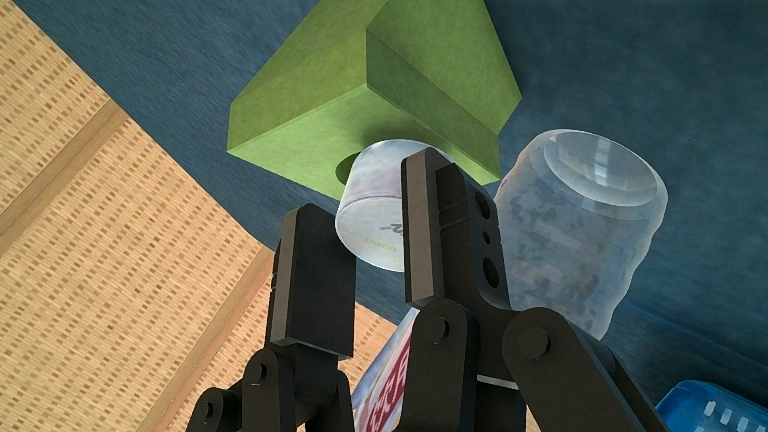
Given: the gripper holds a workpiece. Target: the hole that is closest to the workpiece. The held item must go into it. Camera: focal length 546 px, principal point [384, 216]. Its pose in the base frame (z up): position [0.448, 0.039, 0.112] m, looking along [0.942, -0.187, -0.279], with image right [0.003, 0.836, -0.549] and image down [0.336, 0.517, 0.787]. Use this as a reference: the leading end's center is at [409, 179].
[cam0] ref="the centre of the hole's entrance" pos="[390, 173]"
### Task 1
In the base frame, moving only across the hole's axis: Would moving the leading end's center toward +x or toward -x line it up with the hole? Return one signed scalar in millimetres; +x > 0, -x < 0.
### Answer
13.8
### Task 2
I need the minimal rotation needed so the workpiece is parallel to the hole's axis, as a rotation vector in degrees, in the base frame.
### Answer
[-13, 14, -10]
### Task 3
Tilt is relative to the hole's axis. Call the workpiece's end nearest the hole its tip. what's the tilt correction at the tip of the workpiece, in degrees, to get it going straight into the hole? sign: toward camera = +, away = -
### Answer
+18°
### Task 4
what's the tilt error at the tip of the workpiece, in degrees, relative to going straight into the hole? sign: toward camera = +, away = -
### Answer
-18°
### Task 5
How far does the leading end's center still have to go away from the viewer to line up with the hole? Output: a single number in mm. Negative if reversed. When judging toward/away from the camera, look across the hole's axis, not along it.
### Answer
13.6
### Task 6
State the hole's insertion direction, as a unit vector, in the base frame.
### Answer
[0.03, -0.57, -0.82]
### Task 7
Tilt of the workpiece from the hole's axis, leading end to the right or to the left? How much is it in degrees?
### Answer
12 degrees right
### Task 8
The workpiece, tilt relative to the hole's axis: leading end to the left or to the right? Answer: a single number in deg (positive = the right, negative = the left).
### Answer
12
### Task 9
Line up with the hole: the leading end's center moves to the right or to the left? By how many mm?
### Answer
5.6 mm left
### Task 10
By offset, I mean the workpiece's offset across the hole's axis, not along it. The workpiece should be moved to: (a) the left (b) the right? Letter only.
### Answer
a
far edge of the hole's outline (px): [391, 194]
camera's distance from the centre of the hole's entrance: 17.2 cm
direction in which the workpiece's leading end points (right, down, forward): [0.20, -0.77, 0.61]
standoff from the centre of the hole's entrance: 8.7 mm
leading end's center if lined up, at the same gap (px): [390, 198]
